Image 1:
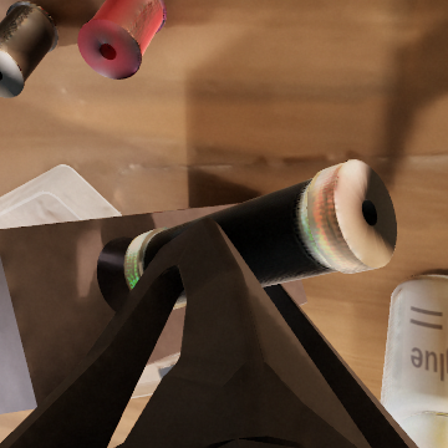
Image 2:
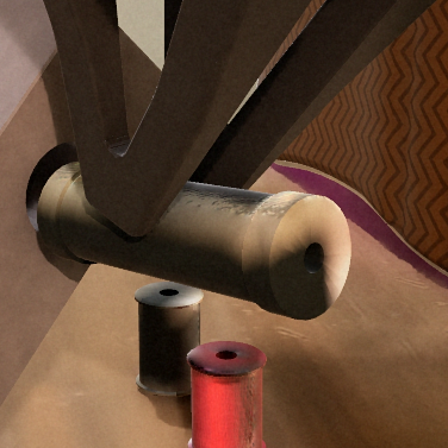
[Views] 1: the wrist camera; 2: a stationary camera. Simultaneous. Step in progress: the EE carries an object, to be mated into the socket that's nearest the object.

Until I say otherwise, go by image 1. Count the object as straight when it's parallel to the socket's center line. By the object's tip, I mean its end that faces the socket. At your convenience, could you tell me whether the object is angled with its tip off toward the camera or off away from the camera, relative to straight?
Away
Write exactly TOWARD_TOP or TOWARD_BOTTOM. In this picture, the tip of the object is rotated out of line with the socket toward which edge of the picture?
TOWARD_TOP
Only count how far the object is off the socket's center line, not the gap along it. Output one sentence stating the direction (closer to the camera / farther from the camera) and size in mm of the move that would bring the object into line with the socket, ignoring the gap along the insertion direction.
Move it 3.3 mm closer to the camera.
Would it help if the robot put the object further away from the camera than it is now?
No
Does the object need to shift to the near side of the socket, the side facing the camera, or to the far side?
near
